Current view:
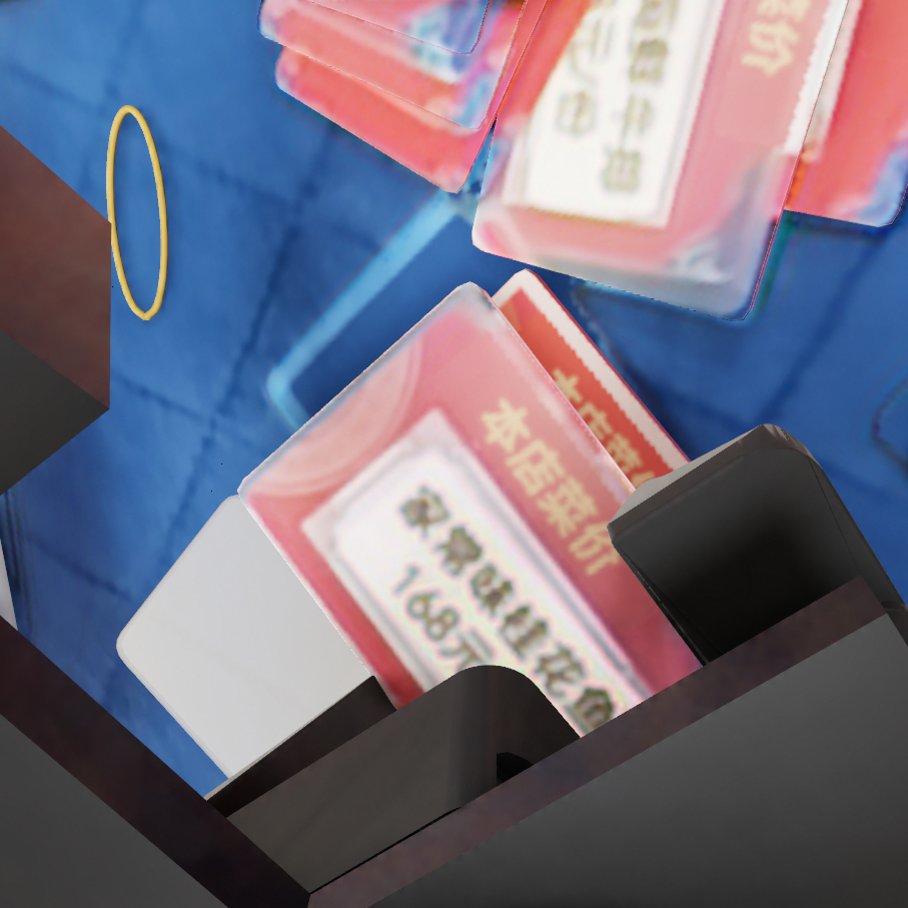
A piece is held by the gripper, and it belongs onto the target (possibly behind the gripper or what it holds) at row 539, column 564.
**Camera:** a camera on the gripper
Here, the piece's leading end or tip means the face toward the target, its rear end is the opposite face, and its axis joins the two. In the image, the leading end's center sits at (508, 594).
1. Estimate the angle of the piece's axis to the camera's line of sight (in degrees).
18
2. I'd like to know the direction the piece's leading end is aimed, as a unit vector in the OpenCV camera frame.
[0.24, -0.15, 0.96]
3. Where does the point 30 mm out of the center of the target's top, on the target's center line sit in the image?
(515, 572)
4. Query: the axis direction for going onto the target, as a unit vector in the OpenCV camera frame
[0.33, -0.24, 0.91]
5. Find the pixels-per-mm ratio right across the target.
4.6
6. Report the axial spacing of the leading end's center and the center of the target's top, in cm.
3.1
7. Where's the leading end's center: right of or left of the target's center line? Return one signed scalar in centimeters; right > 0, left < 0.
-0.1
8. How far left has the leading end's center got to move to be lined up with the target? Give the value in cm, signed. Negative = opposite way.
-0.1
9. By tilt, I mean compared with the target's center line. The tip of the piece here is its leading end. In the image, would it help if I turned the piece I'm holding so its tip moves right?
Yes
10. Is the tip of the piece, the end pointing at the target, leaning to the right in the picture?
No
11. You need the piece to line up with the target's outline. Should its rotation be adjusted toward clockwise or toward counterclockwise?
It should be adjusted toward counterclockwise.
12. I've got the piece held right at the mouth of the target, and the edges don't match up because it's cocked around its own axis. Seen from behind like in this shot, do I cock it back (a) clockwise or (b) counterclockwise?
b
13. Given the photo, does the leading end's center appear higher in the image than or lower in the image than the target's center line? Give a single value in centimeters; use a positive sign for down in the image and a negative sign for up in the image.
0.4
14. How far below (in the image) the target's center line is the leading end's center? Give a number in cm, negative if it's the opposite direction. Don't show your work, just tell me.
0.4
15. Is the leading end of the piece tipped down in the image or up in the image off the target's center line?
Down
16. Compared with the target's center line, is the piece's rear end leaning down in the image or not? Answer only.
No
